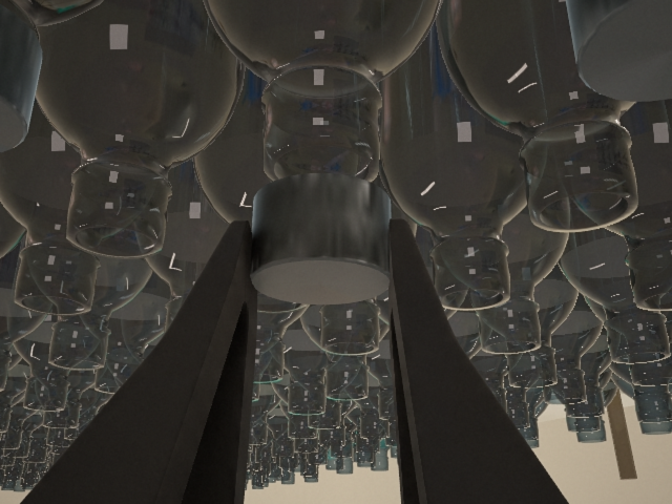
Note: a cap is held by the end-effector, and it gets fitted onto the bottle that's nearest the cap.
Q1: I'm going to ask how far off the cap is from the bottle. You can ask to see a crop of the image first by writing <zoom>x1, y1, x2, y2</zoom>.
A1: <zoom>200, 90, 420, 310</zoom>
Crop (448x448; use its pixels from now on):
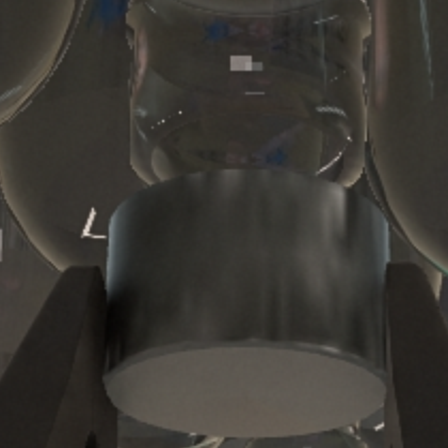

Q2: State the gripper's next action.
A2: Shift the cap 1.8 mm further from the camera. Then guide it straight on.
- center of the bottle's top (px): [247, 164]
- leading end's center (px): [249, 235]
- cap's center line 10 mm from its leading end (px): [248, 328]
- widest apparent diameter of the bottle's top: 234 px
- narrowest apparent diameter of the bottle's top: 116 px
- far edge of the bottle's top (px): [247, 218]

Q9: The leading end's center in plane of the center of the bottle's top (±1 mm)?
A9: no
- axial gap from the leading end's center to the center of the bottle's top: 9.1 mm
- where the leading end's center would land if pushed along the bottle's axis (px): [249, 155]
